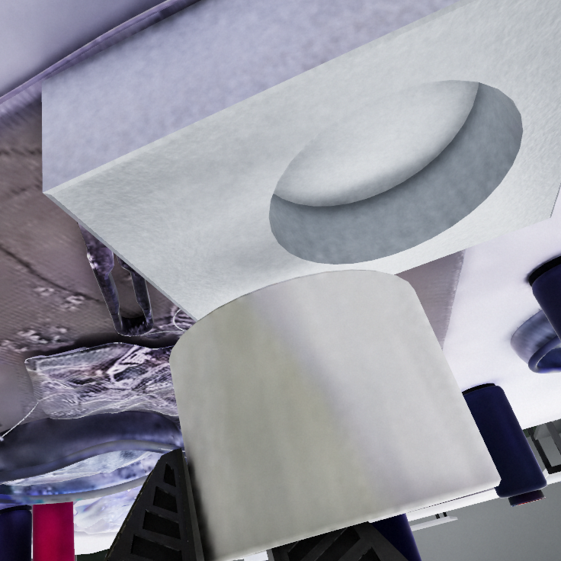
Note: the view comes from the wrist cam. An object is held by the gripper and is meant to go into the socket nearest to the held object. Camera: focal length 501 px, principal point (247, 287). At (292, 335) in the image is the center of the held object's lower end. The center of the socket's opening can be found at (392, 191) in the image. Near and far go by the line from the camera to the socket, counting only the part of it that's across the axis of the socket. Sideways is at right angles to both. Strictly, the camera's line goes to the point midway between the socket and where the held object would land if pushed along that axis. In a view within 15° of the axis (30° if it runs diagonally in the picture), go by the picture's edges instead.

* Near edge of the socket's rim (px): (377, 97)
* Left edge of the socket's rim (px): (274, 237)
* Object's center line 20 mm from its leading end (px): (315, 410)
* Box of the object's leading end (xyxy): [169, 267, 414, 383]
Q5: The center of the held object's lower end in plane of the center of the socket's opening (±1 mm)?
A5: No
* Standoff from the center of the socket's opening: 28.9 mm
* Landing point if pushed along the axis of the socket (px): (266, 246)
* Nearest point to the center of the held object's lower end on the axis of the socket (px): (434, 280)
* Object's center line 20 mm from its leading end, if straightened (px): (313, 410)
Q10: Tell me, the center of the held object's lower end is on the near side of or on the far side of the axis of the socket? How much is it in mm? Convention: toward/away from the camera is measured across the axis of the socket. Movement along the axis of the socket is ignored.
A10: Far side, 2.8 mm
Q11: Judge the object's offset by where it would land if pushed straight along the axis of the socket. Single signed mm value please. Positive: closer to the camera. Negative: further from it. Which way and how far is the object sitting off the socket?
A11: -2.8
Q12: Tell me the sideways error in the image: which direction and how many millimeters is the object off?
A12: Left, 37.2 mm
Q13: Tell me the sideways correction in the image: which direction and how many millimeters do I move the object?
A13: Right, 37.2 mm
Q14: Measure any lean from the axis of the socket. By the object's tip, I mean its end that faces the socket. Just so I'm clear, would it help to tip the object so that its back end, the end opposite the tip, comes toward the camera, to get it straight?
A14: Yes
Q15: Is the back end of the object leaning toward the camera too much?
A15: No
